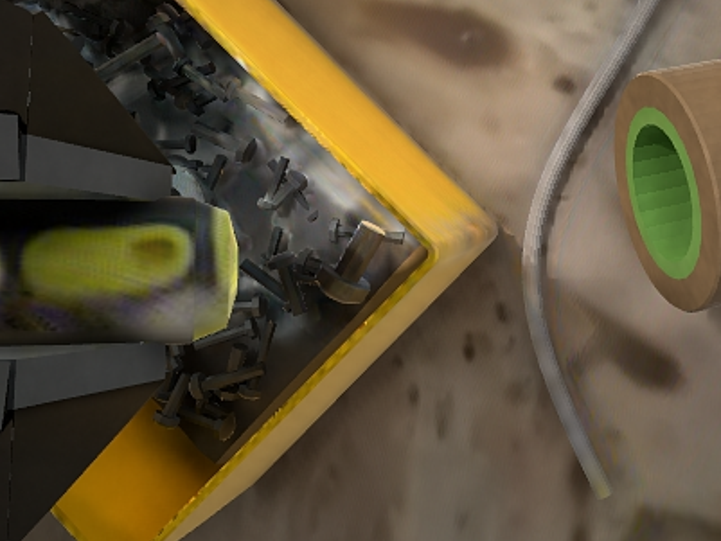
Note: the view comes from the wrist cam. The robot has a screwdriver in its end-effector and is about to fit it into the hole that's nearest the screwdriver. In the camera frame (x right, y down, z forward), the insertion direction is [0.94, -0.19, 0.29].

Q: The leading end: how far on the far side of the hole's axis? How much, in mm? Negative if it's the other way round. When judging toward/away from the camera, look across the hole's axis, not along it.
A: 3.0
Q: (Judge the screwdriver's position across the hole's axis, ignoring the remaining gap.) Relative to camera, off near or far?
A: Far
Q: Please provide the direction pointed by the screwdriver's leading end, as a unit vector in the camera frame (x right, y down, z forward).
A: [0.94, 0.02, 0.35]
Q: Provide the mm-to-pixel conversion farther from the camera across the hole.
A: 2.1
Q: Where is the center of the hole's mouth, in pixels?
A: [660, 193]
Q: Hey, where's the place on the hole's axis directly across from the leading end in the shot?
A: [238, 282]
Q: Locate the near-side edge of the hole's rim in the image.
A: [689, 187]
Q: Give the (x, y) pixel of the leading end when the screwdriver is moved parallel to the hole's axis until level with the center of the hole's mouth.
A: [652, 183]
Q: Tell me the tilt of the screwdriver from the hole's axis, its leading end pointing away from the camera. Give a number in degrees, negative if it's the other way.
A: 4
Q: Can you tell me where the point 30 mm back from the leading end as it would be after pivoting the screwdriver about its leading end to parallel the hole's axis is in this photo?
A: [38, 310]
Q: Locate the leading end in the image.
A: [236, 269]
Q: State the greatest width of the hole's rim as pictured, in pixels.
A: 141 px
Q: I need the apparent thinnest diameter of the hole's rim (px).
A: 54 px
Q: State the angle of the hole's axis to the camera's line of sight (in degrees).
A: 67°
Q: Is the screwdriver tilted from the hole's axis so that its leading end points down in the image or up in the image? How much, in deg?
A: Down, 11°
